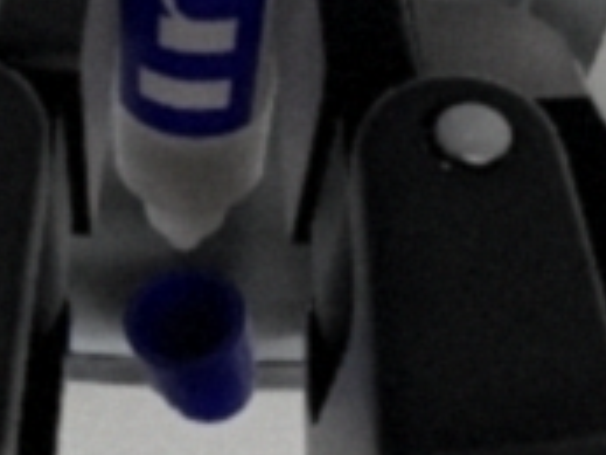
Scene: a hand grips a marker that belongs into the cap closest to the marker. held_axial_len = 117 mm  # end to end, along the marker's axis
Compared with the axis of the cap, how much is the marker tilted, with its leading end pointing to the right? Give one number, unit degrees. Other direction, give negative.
-11
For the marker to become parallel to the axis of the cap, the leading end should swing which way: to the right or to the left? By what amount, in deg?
right, 11 degrees
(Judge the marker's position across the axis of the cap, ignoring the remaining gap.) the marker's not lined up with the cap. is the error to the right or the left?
to the right
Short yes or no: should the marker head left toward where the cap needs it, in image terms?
Yes
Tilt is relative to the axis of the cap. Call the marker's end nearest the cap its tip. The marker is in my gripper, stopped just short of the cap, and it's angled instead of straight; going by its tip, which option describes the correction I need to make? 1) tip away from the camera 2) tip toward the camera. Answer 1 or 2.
2
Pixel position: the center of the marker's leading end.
(183, 237)
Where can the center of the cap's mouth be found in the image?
(184, 317)
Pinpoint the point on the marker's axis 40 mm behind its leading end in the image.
(198, 28)
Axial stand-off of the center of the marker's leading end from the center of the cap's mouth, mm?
21.4 mm
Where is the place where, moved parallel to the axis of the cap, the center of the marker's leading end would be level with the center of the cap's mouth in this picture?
(208, 313)
